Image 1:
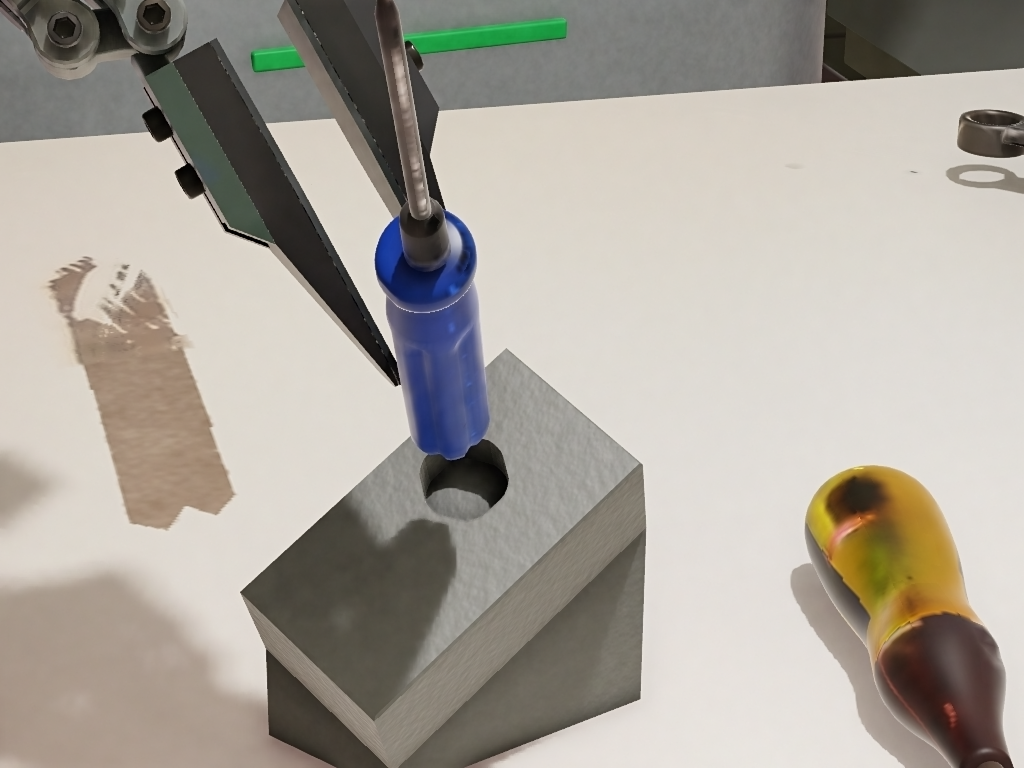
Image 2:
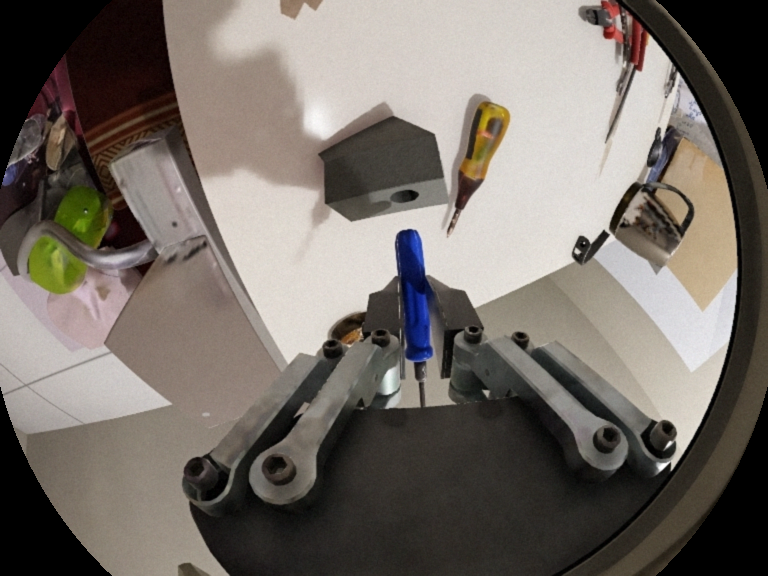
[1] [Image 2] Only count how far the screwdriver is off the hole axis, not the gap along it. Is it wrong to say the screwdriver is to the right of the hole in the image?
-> Yes

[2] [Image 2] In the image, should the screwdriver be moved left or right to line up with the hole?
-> Right

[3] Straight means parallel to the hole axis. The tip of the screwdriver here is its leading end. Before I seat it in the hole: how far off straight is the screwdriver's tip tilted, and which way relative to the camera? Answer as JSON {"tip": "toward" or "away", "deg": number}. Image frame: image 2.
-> {"tip": "toward", "deg": 4}

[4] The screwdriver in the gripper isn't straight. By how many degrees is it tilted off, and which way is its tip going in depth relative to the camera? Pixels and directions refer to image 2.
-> 4°, tip toward the camera

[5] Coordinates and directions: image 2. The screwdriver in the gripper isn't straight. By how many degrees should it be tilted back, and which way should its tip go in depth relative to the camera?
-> 4°, tip away from the camera
